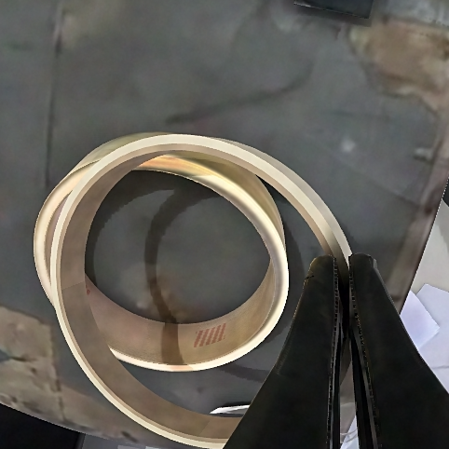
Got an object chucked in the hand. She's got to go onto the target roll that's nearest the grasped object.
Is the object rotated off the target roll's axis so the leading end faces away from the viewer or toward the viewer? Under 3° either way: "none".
Away
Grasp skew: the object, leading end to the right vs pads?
Yes
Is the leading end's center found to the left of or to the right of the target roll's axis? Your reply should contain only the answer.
Right
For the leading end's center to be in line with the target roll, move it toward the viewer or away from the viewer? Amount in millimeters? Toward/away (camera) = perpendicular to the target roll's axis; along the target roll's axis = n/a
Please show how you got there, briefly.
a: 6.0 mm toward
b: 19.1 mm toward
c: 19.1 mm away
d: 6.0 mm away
Leading end at (200, 294), target roll at (154, 280)
Gap along the axis ≈ 25.3 mm
Pushed straight on, it lands at (208, 247)
Its miss has a component of 46.8 px toward the viewer
Scale that way ≈ 2.45 px/mm
Offset = 46.8 / 2.45 = 19.1 mm
Answer: c
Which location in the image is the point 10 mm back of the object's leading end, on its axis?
(185, 305)
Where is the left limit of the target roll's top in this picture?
(32, 238)
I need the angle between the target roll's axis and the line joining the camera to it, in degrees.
37°
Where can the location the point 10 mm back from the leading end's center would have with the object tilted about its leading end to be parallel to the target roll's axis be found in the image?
(196, 317)
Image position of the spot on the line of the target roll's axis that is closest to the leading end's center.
(139, 328)
